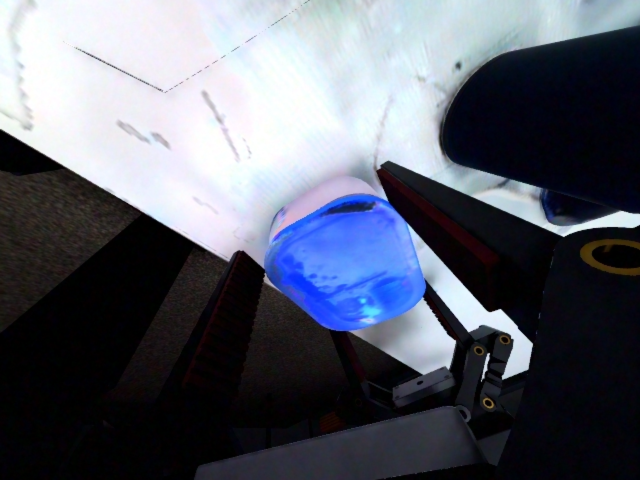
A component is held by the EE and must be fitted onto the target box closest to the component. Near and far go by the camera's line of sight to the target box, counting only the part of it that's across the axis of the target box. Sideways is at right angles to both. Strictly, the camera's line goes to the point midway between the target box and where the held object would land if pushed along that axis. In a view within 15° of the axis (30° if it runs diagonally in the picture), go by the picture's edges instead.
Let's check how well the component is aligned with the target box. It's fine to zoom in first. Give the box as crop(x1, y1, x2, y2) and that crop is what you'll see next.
crop(140, 140, 430, 430)
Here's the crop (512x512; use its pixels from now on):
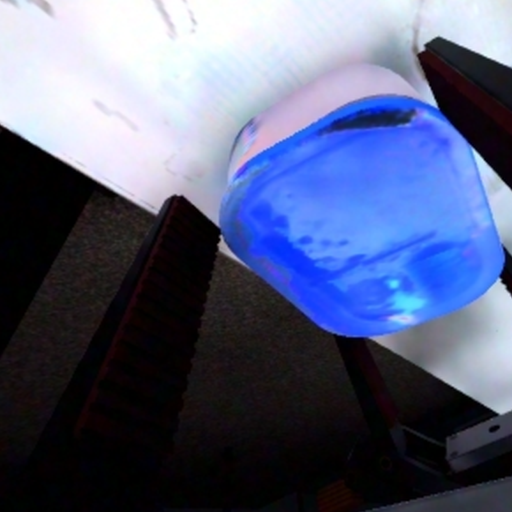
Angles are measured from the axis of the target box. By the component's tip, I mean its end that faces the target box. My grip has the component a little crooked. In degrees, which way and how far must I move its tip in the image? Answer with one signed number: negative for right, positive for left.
5°
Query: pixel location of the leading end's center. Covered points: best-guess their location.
(375, 245)
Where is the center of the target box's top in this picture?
(373, 235)
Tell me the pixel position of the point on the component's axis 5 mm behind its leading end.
(378, 254)
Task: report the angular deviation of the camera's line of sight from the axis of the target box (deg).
50°
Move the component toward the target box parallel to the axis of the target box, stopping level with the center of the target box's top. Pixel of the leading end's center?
(371, 236)
